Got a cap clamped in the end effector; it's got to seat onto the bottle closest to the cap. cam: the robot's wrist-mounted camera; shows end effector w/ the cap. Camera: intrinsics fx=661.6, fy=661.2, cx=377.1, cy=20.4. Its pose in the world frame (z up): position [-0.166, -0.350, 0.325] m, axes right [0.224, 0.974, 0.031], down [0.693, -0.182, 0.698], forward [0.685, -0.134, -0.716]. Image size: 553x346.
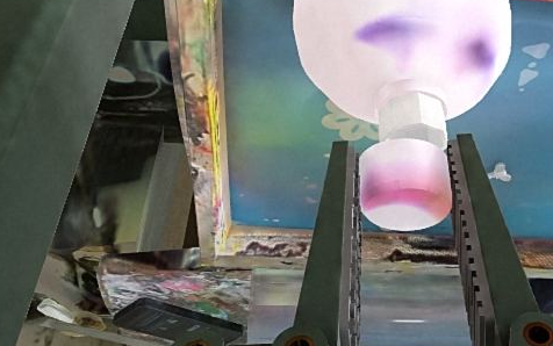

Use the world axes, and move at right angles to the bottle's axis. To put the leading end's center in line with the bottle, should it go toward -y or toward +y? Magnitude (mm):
+y, 3.1 mm

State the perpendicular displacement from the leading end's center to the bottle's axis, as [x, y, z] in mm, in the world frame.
[5.4, 3.1, 0.0]

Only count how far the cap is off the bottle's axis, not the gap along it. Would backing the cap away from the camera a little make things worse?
No

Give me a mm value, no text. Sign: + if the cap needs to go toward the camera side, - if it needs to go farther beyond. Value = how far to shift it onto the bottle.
-4.9

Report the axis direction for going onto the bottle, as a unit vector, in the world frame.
[0.00, 0.00, -1.00]

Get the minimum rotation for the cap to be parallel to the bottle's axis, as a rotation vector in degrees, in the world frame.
[0, 0, 0]

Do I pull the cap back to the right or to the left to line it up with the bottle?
right

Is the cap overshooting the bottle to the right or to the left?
left

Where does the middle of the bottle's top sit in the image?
[413, 143]

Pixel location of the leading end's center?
[403, 164]

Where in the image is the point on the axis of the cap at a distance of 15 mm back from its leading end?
[406, 208]

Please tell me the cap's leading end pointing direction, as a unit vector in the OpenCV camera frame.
[-0.03, -0.69, 0.72]

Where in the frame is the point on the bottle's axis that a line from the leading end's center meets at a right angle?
[416, 172]

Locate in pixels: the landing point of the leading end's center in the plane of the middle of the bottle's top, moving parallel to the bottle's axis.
[401, 135]

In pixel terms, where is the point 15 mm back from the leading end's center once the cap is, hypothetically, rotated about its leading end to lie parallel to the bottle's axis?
[406, 208]
